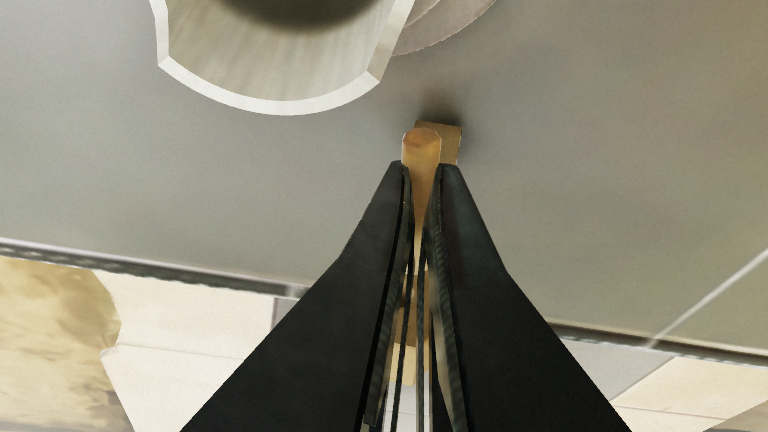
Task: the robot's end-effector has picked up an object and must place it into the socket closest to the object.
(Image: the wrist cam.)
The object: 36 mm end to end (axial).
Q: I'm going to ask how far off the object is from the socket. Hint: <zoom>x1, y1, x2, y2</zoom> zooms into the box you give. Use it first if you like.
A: <zoom>270, 130, 510, 370</zoom>
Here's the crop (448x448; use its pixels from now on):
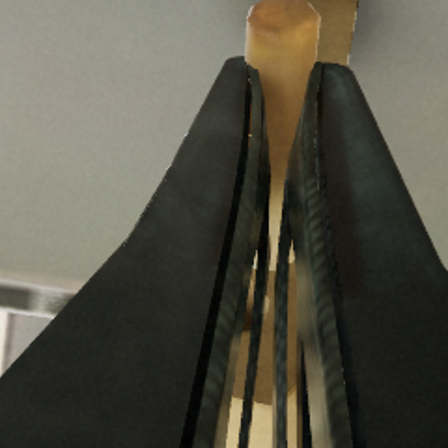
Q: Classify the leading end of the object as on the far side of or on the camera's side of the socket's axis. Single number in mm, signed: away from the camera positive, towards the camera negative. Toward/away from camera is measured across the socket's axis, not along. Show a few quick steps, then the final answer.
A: Leading end at [266, 252], socket at [235, 303]
Gap along the axis ≈ 16.4 mm
Pushed straight in, it lands at [259, 322]
Its miss has a component of 16.8 px towards the camera
Scale that way ≈ 6.18 px/mm
Offset = 16.8 / 6.18 = 2.7 mm
=> -2.7
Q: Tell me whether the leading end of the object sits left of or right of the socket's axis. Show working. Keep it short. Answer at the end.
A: Leading end at [266, 252], socket at [235, 303]
Gap along the axis ≈ 16.4 mm
Pushed straight in, it lands at [259, 322]
Its miss has a component of 25.6 px right
Scale that way ≈ 7.23 px/mm
Offset = 25.6 / 7.23 = 3.5 mm
=> right
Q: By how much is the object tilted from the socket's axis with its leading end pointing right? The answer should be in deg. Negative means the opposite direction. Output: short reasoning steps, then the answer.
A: Leading end at [266, 252]
30 mm back along its center line: [280, 62]
If it were straight, that would be at [283, 79]
The difference has a component of 4.5 px left
At about 9.82 px/mm, that's 4.5 / 9.82 = 0.5 mm
Its back end leans asin(0.5 / 30) = 1° that way, so its leading end points right
=> +1
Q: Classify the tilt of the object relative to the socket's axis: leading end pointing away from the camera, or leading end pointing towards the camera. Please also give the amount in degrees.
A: towards, 5 degrees
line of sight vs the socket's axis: 33 degrees
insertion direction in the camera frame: [-0.02, 0.66, 0.75]
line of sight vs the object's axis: 41 degrees
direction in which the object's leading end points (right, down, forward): [-0.01, 0.72, 0.69]
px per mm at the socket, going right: 7.2
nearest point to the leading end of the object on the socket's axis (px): [240, 233]
